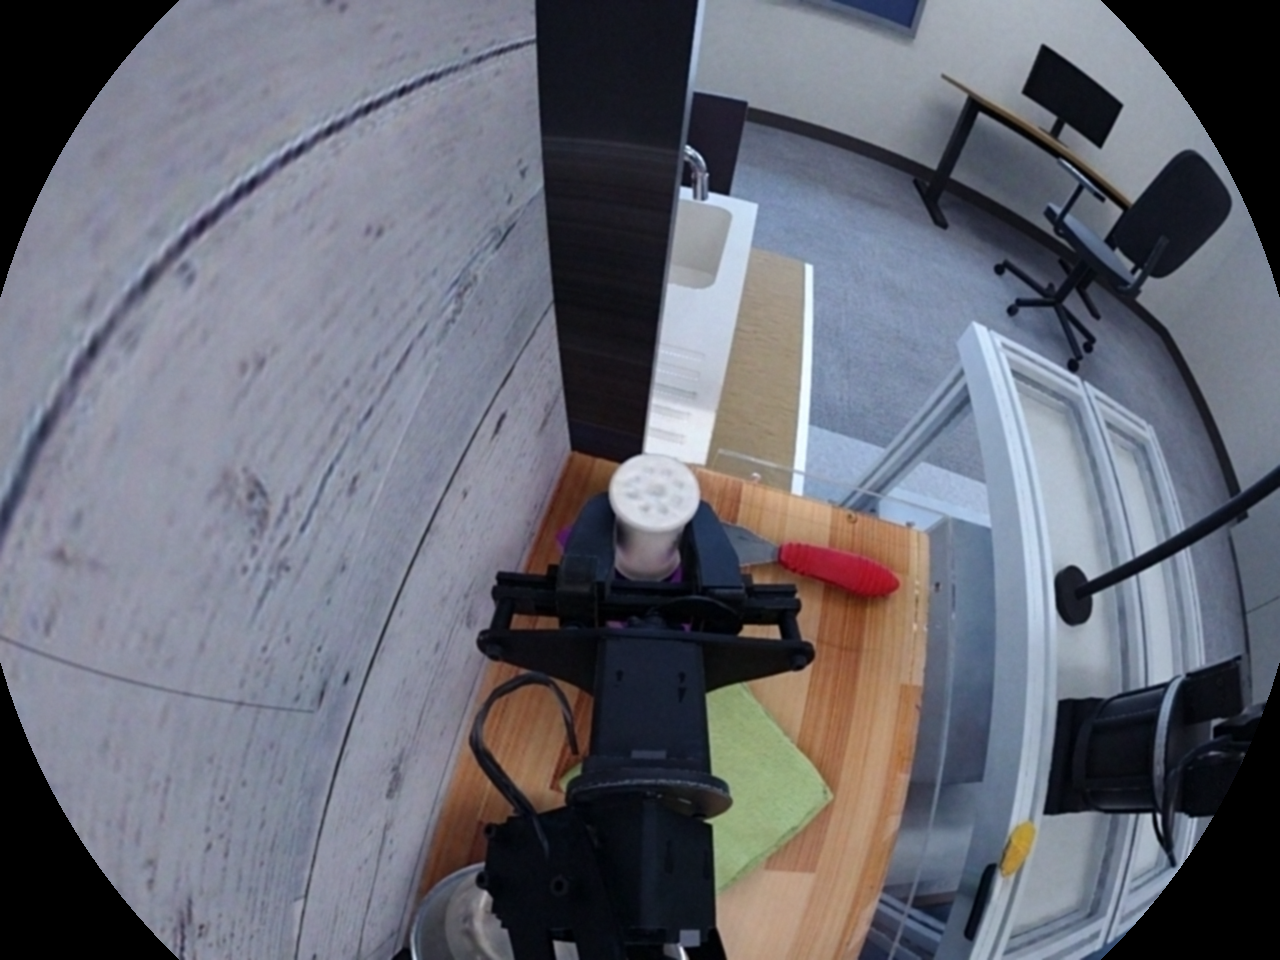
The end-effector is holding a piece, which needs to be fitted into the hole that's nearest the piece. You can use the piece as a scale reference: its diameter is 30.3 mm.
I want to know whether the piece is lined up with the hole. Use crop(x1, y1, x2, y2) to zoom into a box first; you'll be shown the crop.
crop(570, 450, 770, 650)
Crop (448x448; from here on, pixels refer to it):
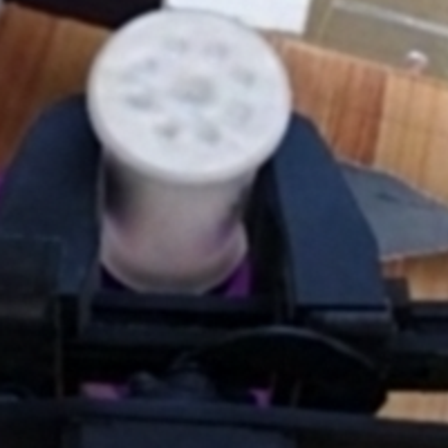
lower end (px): (170, 225)
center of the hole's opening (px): (166, 239)
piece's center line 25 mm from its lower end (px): (178, 166)
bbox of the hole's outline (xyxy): [86, 166, 245, 316]
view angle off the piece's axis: 24°
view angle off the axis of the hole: 19°
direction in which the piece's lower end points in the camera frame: [-0.05, 0.53, 0.85]
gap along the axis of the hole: 16 mm
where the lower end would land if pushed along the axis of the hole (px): (164, 250)
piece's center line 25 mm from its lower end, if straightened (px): (180, 175)
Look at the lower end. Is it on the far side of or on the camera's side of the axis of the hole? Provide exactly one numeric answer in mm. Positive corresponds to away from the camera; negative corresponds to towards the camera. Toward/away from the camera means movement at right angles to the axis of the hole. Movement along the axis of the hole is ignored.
-2
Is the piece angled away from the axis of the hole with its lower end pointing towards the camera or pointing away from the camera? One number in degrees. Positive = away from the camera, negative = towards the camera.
-4
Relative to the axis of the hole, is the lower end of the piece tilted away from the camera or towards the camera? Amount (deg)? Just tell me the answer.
4° towards
